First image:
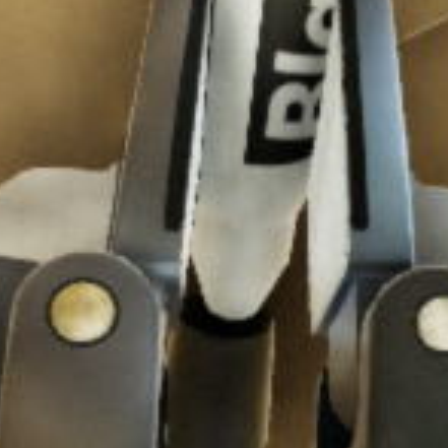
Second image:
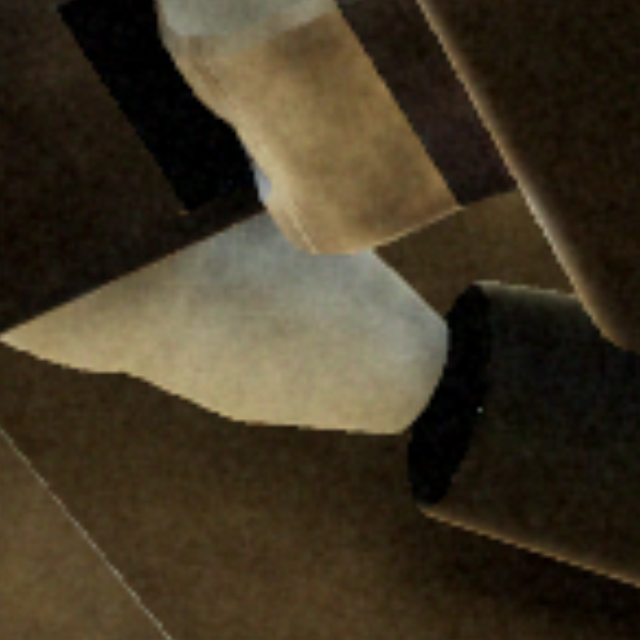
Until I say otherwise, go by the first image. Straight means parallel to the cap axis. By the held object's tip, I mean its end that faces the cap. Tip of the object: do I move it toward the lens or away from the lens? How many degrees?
Toward the lens, 14°
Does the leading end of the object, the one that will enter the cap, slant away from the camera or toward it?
away
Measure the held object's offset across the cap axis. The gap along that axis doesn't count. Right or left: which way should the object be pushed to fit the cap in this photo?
It should be pushed to the left.
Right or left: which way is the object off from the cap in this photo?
It's off to the right.
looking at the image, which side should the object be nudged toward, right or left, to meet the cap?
left
